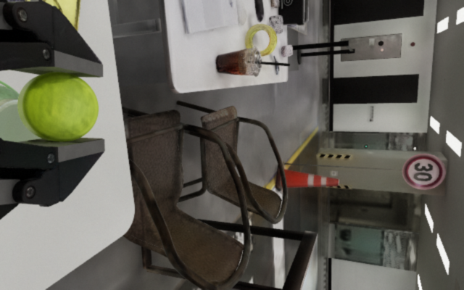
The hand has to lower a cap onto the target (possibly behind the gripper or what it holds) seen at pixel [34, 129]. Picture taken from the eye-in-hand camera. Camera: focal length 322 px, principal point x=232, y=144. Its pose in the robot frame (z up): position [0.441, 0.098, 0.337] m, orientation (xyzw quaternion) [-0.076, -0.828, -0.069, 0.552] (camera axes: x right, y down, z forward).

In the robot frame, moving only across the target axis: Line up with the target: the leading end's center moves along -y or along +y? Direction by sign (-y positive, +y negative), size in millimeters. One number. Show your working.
Move down in the image ≈ 10.5 mm, along [0.13, 0.99, 0.00]
Move farther from the camera ≈ 4.7 mm, along [-0.99, 0.13, 0.00]
y: 10.5 × 0.99 + 4.7 × 0.13 = 11.0 mm
Answer: -11.0
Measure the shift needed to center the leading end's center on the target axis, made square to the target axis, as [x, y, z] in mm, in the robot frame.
[-3.3, 11.0, 0.0]
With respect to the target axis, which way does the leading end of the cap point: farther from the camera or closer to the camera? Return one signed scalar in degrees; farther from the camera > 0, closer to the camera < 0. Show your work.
If it were straight, the cap would be seen about 39° from end-on
It's seen about 14° from end-on
Its rear end leans 39 - 14 = 25° closer to the camera, so its leading end points farther from the camera
Answer: +25
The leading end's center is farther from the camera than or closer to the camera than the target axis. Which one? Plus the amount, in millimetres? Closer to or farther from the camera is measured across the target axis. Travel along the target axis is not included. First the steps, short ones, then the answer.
Leading end at x=57, y=107, target at x=34, y=129
Gap along the axis ≈ 22.0 mm
Pushed straight on, it lands at x=24, y=108
Its miss has a component of 9.1 px closer to the camera
Scale that way ≈ 1.96 px/mm
Offset = 9.1 / 1.96 = 4.6 mm
Answer: 4.6 mm closer
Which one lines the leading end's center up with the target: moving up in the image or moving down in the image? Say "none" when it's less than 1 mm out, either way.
down
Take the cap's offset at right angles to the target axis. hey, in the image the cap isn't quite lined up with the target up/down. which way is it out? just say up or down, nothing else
up
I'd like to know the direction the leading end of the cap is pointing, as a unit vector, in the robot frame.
[-0.43, 0.04, -0.90]
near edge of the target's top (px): x=8, y=130
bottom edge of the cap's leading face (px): x=58, y=141
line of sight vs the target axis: 36°
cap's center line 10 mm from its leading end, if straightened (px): x=73, y=107
